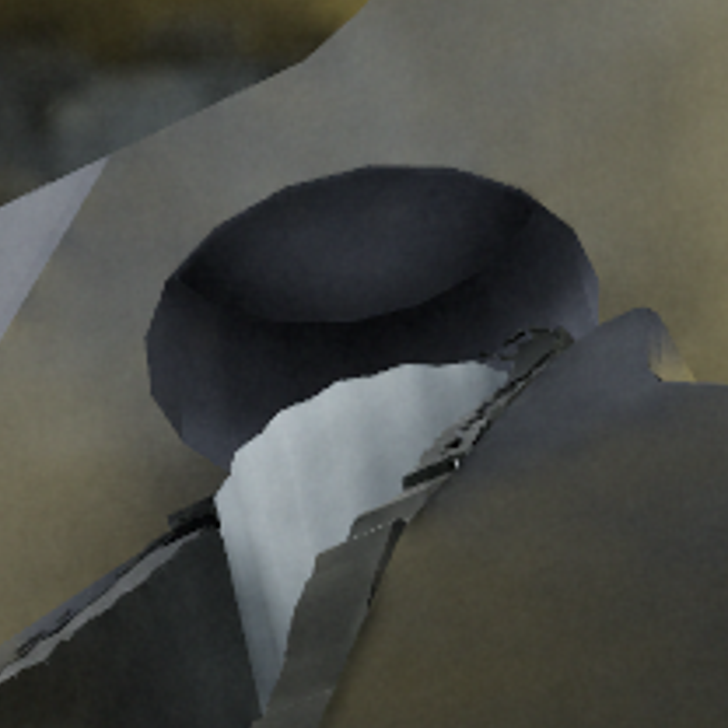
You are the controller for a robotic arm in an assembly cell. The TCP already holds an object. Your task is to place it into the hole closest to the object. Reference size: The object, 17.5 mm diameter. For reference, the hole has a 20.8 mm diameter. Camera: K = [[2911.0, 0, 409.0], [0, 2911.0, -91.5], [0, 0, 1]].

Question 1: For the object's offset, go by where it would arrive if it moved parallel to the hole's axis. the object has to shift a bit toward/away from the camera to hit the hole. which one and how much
toward, 4.6 mm
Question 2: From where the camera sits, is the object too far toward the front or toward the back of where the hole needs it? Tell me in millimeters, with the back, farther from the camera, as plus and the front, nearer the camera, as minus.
+4.6 mm
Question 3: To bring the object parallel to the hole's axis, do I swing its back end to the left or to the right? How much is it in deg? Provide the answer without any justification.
left, 1°
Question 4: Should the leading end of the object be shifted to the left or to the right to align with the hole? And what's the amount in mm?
left, 0.1 mm
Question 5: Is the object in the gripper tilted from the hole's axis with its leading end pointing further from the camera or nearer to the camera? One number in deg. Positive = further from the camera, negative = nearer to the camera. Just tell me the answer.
-5
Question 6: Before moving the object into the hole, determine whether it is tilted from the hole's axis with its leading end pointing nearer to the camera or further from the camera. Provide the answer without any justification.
nearer
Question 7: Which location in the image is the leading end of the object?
(406, 480)
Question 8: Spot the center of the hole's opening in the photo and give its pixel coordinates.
(375, 338)
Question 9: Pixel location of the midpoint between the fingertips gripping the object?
(446, 537)
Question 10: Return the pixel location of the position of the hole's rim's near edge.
(342, 169)
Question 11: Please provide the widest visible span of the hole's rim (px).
456 px
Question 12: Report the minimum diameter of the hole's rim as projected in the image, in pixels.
323 px
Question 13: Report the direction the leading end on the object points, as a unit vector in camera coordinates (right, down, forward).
[-0.17, -0.66, 0.73]
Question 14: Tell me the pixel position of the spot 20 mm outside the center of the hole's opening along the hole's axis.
(445, 697)
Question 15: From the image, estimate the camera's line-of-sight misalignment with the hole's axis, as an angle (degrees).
46°
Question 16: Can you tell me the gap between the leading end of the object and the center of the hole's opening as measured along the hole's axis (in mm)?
4.5 mm
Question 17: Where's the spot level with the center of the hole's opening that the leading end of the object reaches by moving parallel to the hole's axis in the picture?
(392, 407)
